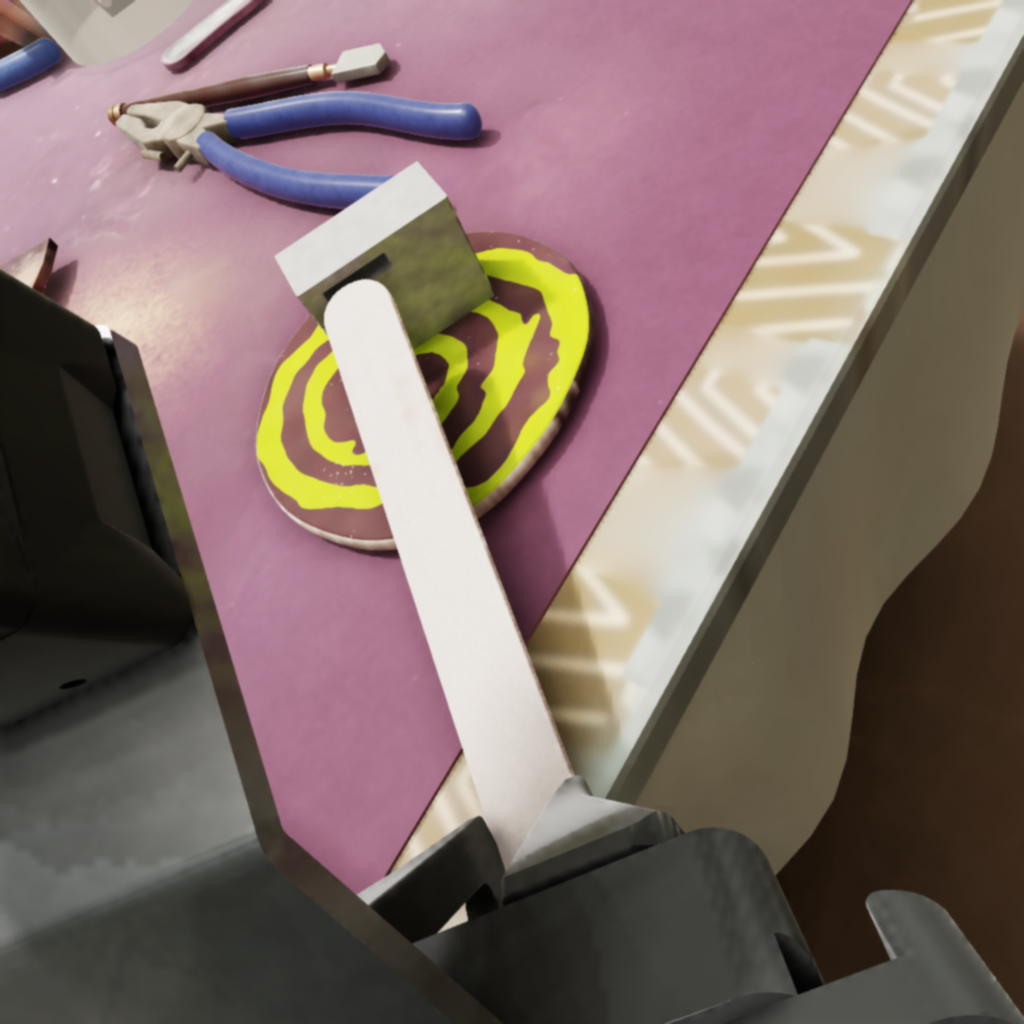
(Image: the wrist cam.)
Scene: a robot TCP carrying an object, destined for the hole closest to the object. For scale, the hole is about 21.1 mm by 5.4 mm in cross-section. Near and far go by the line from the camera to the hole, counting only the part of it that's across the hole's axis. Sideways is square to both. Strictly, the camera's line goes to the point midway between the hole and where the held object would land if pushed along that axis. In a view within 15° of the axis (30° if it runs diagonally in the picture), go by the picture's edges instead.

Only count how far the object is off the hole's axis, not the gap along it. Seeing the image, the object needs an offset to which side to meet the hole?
The right
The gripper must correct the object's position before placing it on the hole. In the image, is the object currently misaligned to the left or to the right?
To the left
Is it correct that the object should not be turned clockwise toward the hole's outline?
No
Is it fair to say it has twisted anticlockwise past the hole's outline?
Yes
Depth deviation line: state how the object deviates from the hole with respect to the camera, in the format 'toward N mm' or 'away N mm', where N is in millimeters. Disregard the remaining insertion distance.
toward 2.1 mm
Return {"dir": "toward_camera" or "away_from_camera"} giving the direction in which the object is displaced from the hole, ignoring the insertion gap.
{"dir": "toward_camera"}
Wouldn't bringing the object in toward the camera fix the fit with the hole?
No
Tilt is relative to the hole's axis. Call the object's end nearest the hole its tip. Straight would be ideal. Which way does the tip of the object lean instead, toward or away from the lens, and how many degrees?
Toward the lens, 11°
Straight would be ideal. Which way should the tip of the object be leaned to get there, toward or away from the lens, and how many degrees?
Away from the lens, 11°
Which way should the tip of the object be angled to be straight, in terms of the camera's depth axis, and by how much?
Away from the camera, 11°
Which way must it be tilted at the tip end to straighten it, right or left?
left
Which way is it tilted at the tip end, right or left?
right
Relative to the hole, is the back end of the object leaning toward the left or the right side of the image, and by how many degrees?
Toward the left side, 10 degrees
